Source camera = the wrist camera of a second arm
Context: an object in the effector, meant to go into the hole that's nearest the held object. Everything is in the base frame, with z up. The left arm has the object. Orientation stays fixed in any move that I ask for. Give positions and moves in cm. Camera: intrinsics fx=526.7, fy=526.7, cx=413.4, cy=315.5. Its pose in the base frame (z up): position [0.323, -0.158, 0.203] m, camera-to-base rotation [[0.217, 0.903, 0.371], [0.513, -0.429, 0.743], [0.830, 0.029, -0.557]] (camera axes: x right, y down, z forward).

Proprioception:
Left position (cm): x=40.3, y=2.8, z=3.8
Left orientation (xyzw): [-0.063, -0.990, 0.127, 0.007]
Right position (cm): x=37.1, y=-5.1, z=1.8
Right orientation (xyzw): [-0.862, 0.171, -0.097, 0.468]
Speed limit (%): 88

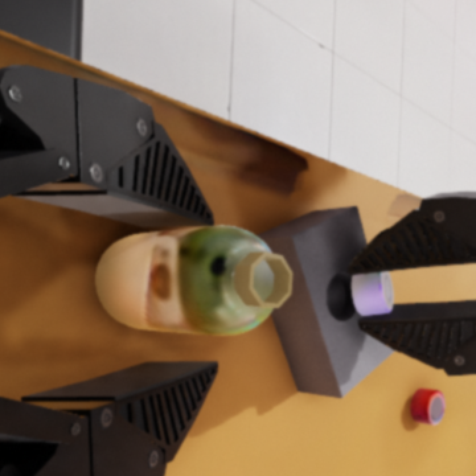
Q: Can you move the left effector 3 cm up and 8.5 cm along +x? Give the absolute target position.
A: x=48.8, y=2.8, z=6.8

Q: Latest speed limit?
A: 88%

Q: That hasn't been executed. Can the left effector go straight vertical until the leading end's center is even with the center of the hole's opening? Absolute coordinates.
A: x=40.3, y=2.8, z=3.3
